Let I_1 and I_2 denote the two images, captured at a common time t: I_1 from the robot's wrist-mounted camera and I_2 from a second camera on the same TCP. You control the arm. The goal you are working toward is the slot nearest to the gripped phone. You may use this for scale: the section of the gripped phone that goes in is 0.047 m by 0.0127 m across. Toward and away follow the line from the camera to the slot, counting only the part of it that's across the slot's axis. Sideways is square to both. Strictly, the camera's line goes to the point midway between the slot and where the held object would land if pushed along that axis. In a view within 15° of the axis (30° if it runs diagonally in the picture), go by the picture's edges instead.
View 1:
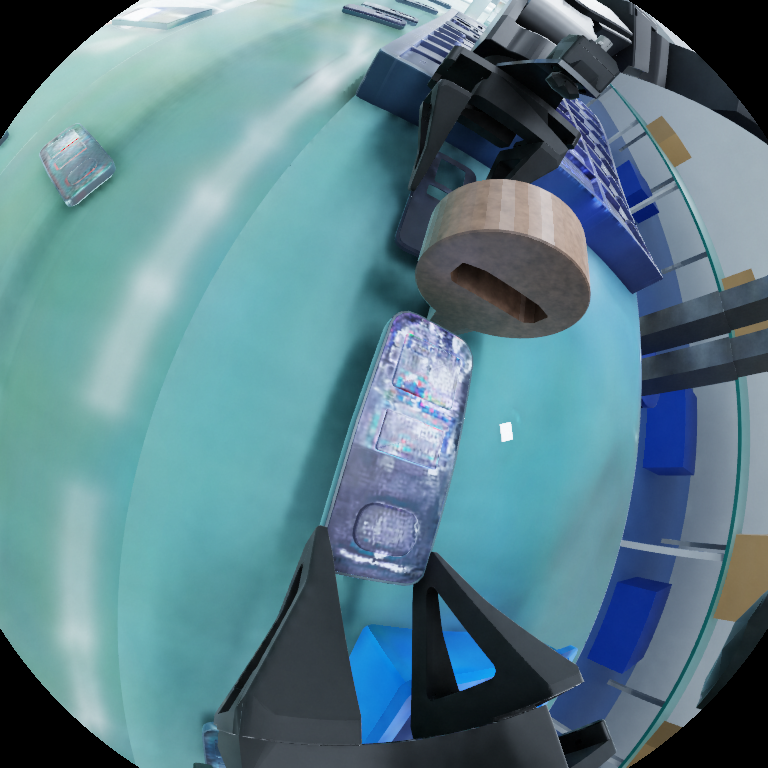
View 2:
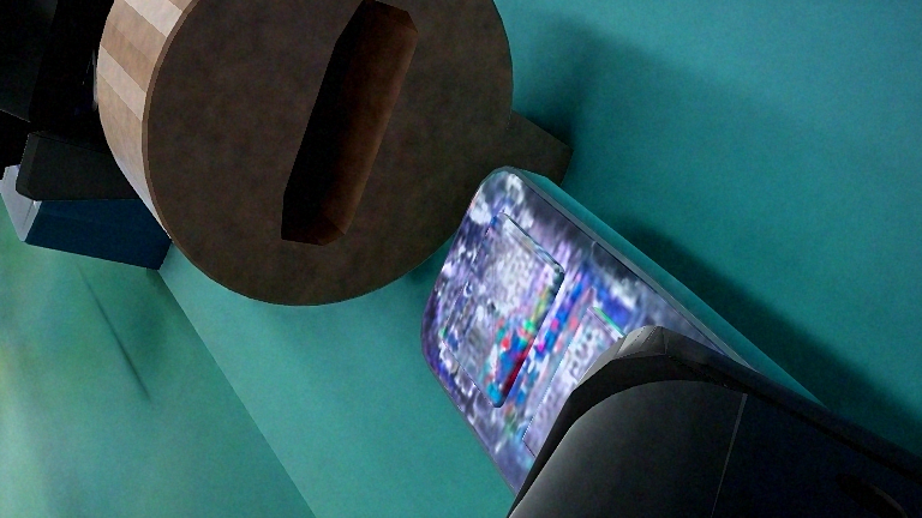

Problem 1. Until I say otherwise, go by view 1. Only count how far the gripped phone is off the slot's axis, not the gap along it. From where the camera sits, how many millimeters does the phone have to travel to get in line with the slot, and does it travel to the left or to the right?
28.4 mm, to the right
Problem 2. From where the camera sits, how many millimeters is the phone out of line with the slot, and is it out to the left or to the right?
28.4 mm, to the left
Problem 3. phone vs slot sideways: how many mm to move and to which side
28.4 mm, right
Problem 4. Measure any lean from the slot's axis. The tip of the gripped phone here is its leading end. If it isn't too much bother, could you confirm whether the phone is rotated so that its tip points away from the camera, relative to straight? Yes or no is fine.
Yes
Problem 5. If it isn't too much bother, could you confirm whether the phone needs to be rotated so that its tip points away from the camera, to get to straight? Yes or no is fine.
No
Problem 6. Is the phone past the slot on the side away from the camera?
Yes
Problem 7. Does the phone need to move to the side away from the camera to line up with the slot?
No
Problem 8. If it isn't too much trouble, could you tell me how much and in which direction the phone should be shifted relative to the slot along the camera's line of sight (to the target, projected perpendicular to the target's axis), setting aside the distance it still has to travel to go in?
16.4 mm toward the camera
